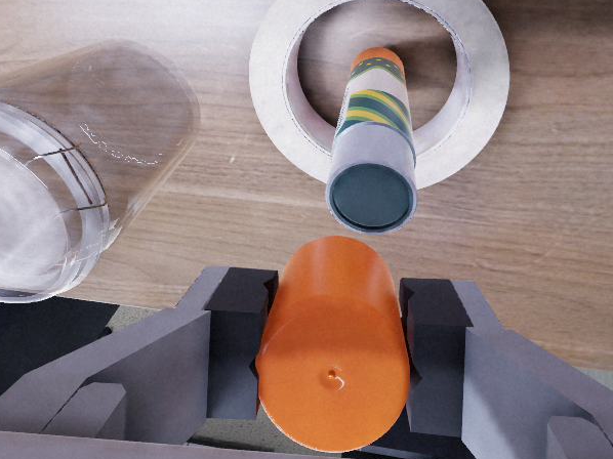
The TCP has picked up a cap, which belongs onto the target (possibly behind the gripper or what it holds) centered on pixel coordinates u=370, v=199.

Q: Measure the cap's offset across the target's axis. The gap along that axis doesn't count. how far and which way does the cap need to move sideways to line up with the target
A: 6.2 mm right

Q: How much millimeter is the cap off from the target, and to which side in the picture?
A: 6.2 mm to the left

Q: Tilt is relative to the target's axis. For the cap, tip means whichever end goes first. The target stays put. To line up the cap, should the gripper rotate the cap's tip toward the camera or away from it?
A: Rotate the tip 20° toward the camera.

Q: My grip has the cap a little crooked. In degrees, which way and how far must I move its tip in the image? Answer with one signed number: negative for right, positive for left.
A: -3°

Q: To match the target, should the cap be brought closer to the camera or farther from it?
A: Closer
